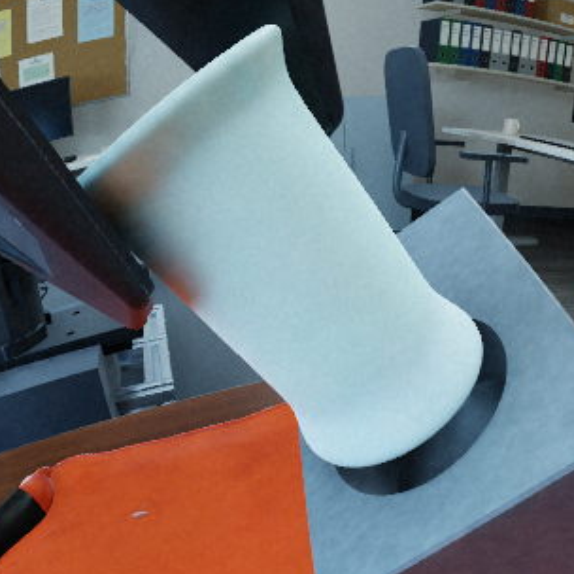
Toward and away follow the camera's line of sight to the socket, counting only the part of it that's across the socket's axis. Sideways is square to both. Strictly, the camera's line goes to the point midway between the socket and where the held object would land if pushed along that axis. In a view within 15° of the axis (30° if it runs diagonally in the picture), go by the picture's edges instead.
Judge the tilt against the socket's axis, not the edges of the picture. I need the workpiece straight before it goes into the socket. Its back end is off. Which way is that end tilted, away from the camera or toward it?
Toward the camera.
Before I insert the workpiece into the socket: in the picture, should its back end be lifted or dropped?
Dropped
